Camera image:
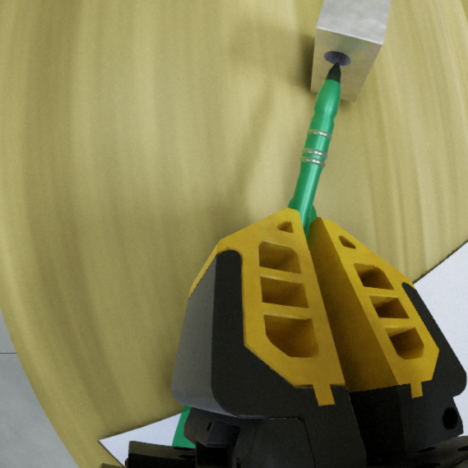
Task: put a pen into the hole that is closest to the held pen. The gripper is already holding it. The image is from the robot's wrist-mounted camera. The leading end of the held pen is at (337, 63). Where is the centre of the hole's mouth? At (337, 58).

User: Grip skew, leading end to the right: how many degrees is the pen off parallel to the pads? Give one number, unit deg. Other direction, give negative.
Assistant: 0

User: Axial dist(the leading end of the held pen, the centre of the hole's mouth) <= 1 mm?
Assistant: Yes
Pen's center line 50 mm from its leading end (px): (305, 190)
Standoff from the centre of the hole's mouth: 0 mm
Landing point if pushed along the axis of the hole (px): (337, 63)

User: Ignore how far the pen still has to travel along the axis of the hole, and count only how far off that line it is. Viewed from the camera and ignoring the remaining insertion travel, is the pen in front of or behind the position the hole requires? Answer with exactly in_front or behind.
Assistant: behind

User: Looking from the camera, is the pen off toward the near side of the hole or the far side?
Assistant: Far side
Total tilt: 0 deg
